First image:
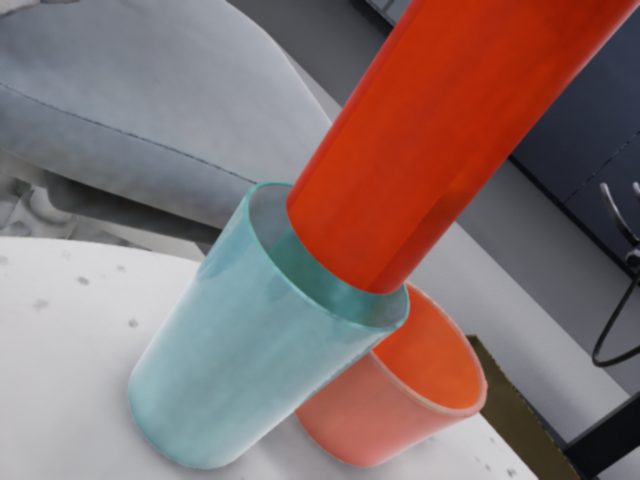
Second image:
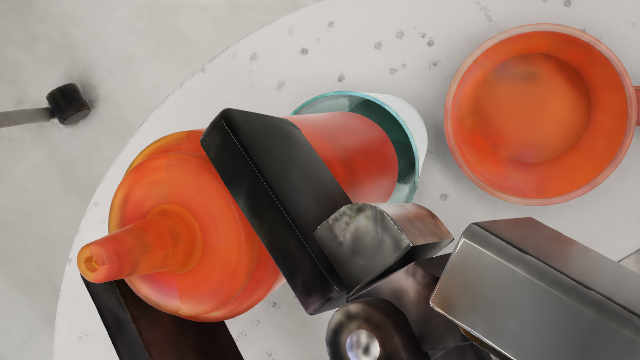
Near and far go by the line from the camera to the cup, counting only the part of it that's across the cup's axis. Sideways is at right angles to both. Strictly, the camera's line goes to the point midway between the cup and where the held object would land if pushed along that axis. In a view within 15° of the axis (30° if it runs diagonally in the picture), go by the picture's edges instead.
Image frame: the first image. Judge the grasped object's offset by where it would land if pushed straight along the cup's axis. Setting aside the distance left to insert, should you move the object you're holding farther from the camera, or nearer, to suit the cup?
Nearer
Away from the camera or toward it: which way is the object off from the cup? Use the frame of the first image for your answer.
away
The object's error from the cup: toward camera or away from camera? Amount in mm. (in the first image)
Away from camera, 1.7 mm.
